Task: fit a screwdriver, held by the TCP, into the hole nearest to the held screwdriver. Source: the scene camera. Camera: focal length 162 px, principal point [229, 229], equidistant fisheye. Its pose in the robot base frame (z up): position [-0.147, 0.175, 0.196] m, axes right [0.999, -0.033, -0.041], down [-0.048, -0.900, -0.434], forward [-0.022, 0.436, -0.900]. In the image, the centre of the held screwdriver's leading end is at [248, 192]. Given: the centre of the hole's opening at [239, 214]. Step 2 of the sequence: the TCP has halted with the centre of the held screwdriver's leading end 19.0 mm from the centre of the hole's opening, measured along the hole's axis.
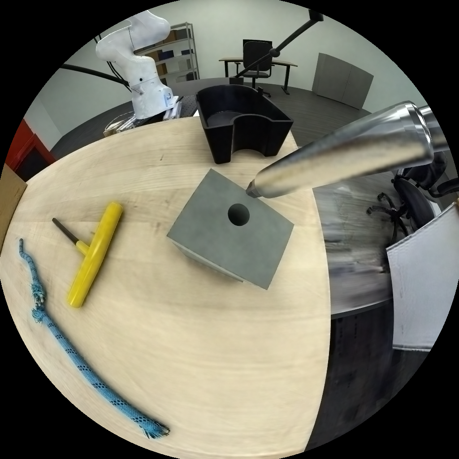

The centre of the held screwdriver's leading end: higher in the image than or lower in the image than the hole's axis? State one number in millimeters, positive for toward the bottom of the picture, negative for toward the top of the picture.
-4.8

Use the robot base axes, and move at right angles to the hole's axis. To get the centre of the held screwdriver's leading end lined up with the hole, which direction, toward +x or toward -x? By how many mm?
+x, 2.6 mm

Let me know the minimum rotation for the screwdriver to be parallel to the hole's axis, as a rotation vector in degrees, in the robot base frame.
[-8, -3, 2]

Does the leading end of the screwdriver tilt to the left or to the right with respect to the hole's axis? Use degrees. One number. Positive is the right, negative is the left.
-2.9

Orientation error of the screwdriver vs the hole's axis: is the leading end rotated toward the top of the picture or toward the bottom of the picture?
up

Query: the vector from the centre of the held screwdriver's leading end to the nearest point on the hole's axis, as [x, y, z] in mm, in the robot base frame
[2.6, -4.4, -2.4]
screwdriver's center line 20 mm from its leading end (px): [277, 180]
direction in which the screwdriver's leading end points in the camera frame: [-0.34, -0.01, 0.94]
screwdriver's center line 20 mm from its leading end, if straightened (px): [273, 170]
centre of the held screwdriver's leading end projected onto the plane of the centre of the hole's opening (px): [233, 205]
